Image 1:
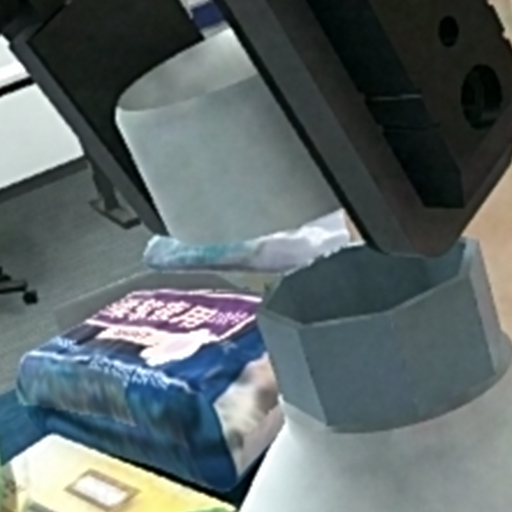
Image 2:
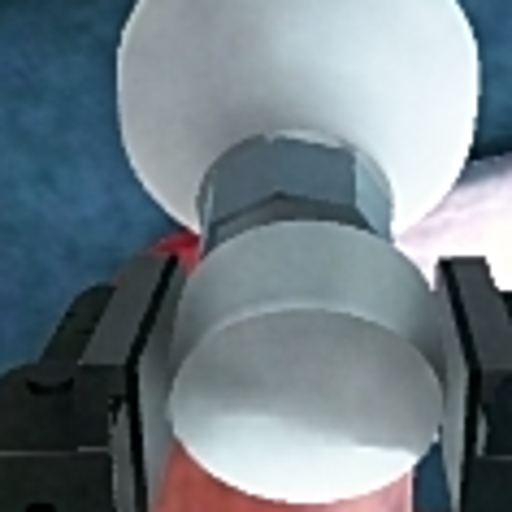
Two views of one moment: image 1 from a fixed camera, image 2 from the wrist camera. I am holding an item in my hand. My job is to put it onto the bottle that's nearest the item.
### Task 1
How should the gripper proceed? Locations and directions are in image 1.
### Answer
Swing the item's tail end 4° right and 5° away from the camera, pivoting on its leading end. Move the item 4.4 mm right and 1.2 mm away from the camera. Then guide it straight on.
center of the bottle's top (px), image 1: (364, 275)
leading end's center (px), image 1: (296, 172)
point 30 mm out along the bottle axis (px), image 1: (299, 57)
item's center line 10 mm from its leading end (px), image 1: (268, 101)
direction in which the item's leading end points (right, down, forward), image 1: [0.41, 0.85, 0.34]
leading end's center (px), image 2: (307, 327)
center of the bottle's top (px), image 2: (294, 269)
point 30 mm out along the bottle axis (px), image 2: (292, 422)
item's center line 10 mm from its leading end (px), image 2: (307, 375)
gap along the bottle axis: 16.4 mm
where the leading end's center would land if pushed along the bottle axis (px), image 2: (307, 249)
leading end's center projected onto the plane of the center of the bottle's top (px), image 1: (332, 288)
